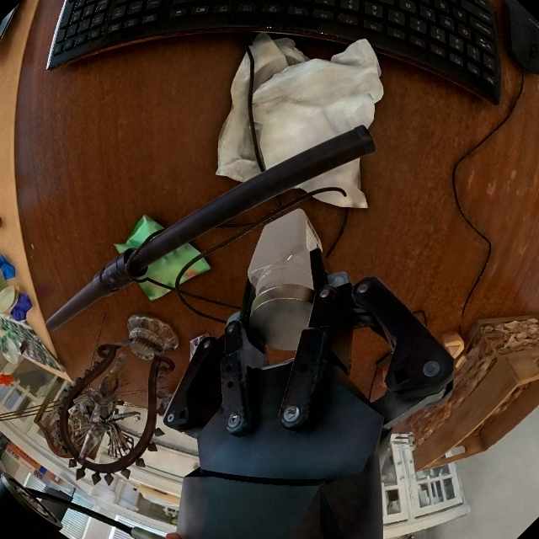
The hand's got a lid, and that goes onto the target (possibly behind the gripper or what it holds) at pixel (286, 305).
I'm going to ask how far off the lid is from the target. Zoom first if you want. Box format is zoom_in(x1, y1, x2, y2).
zoom_in(240, 240, 380, 380)
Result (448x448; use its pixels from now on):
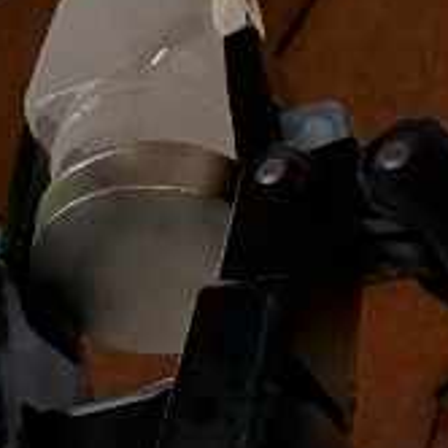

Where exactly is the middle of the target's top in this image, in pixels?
(147, 209)

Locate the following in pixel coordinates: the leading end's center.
(160, 236)

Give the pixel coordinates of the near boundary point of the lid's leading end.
(166, 138)

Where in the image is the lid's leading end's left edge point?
(35, 226)

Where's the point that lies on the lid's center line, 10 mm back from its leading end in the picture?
(157, 278)

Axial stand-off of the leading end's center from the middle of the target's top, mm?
3.9 mm

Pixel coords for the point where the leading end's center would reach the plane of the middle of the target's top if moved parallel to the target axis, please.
(160, 222)

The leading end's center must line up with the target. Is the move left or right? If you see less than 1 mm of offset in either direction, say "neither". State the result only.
Left

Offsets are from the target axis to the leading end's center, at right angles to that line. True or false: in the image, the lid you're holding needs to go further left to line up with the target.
True

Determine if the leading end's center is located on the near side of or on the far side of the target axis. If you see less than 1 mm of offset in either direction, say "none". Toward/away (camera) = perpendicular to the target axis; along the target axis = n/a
Far side

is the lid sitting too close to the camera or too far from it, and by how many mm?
too far from the camera, 2.8 mm

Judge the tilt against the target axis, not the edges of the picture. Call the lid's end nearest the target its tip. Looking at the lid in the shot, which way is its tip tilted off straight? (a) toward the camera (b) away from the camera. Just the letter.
a

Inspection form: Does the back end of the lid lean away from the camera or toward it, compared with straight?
The back end leans 6° away from the camera.
